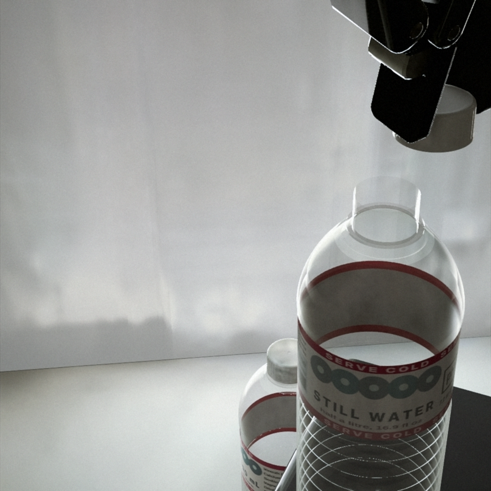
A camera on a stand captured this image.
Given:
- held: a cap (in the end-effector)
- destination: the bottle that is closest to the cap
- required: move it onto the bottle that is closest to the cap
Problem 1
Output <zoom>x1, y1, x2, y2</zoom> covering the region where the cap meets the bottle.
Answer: <zoom>231, 20, 491, 280</zoom>
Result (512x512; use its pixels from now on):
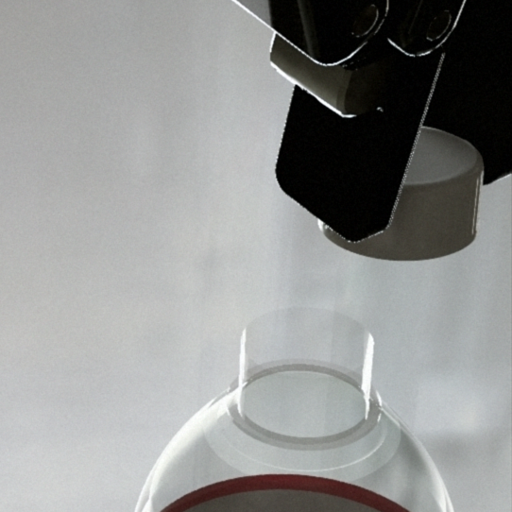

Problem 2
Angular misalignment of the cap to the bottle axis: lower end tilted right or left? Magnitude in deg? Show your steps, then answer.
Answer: Lower end at [398, 223]
10 mm back along its center line: [402, 170]
If it were straight, that would be at [403, 171]
The difference has a component of 1.5 px left
At about 5.96 px/mm, that's 1.5 / 5.96 = 0.3 mm
Its top leans asin(0.3 / 10) = 2° that way, so its lower end points right
So: 2 degrees right

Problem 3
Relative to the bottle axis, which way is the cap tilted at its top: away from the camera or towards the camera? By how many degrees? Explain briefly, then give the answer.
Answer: If it were straight, the cap would be seen about 61° from end-on
It's seen about 63° from end-on
Its top leans 63 - 61 = 2° away from the camera, so its lower end points towards the camera
So: 2 degrees away

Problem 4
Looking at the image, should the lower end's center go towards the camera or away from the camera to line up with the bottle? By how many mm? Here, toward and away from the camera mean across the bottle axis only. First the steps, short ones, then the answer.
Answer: Lower end at [398, 223], bottle at [303, 399]
Gap along the axis ≈ 36.7 mm
Pushed straight on, it lands at [380, 395]
Its miss has a component of 9.7 px away from the camera
Scale that way ≈ 3.08 px/mm
Offset = 9.7 / 3.08 = 3.1 mm
So: 3.1 mm towards

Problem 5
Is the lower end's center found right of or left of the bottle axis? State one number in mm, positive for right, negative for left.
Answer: 13.9
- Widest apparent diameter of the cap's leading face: 160 px
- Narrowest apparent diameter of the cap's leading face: 73 px
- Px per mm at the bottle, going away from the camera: 3.1
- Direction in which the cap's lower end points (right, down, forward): [0.04, 0.83, 0.56]
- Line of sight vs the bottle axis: 55 degrees
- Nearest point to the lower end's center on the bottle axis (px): [316, 226]
